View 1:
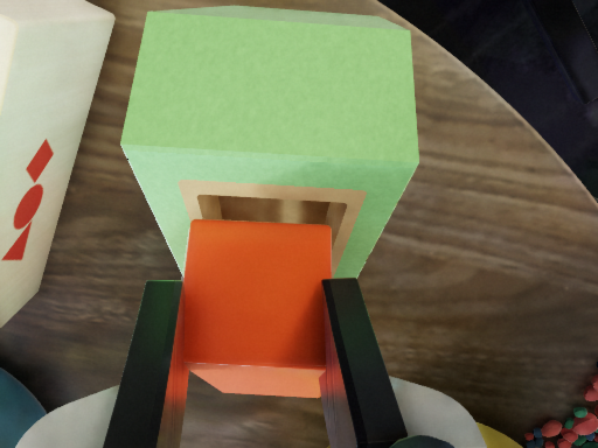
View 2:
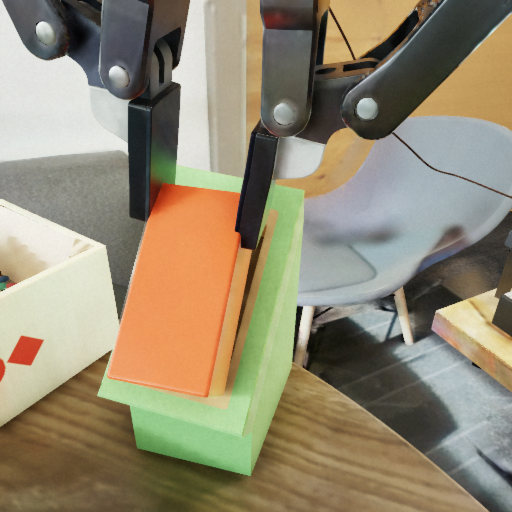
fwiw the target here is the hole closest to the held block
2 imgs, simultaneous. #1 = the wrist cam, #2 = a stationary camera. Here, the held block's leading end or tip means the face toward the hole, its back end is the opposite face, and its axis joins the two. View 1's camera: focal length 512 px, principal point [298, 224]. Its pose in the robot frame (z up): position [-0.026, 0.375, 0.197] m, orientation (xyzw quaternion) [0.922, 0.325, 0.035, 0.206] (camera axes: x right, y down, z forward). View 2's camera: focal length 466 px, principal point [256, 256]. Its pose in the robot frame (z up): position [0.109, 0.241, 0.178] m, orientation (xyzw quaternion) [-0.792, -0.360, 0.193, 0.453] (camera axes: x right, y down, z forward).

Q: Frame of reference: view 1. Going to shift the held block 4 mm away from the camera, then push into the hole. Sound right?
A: Not yet. That move goes the wrong way. Roll the held block 4 degrees clockwise, as seen from its back end. Move the held block 4 mm towards the camera. Then slide it straight in.

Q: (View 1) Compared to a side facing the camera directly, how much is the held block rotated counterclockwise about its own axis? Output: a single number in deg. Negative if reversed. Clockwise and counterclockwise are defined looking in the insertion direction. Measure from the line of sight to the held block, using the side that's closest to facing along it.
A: 5
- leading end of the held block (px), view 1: [269, 267]
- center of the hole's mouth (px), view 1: [271, 251]
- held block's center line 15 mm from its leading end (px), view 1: [265, 324]
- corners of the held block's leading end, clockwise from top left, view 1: [190, 216], [332, 223], [322, 300], [229, 295]
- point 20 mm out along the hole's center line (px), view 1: [266, 330]
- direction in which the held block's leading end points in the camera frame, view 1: [0.05, -0.92, 0.40]
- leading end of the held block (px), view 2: [200, 300]
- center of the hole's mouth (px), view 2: [205, 292]
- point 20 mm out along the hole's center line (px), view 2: [192, 278]
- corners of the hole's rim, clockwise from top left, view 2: [189, 206], [267, 223], [223, 390], [138, 366]
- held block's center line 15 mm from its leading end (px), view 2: [189, 291]
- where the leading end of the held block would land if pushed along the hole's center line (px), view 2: [202, 302]
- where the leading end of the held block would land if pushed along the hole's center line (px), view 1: [270, 256]
